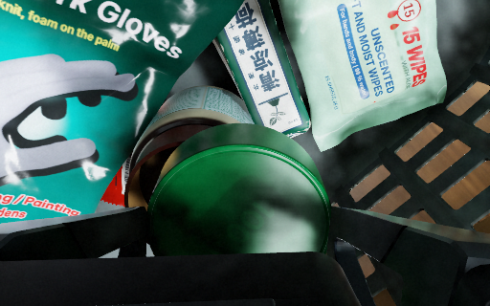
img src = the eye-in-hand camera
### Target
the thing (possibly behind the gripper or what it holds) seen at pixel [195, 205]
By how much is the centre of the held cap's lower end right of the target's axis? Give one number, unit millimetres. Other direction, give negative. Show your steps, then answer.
Leading end at (240, 201), target at (195, 205)
Gap along the axis ≈ 5.5 mm
Pushed straight on, it lands at (239, 194)
Its miss has a component of 43.9 px right
Scale that way ≈ 2.38 px/mm
Offset = 43.9 / 2.38 = 18.4 mm
Answer: +18.4
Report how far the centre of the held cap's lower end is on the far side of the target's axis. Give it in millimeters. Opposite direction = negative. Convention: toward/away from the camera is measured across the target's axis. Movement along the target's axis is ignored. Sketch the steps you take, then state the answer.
Leading end at (240, 201), target at (195, 205)
Gap along the axis ≈ 5.5 mm
Pushed straight on, it lands at (239, 194)
Its miss has a component of 12.7 px closer to the camera
Scale that way ≈ 2.04 px/mm
Offset = 12.7 / 2.04 = 6.2 mm
Answer: -6.2
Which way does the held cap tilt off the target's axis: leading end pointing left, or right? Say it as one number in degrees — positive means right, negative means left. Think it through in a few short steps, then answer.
Leading end at (240, 201)
20 mm back along its center line: (239, 231)
If it were straight, that would be at (241, 231)
The difference has a component of 1.6 px left
At about 2.82 px/mm, that's 1.6 / 2.82 = 0.6 mm
Its tail end leans asin(0.6 / 20) = 2° that way, so its leading end points right
Answer: +2
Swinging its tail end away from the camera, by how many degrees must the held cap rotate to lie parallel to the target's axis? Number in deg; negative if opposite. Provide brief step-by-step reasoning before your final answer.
If it were straight, the held cap would be seen about 32° from end-on
It's seen about 31° from end-on
Its tail end leans 32 - 31 = 1° closer to the camera, so its leading end points farther from the camera
Answer: +1
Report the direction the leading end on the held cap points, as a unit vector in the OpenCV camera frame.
[-0.01, -0.40, 0.92]
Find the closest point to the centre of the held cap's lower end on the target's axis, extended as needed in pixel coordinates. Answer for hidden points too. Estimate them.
(193, 212)
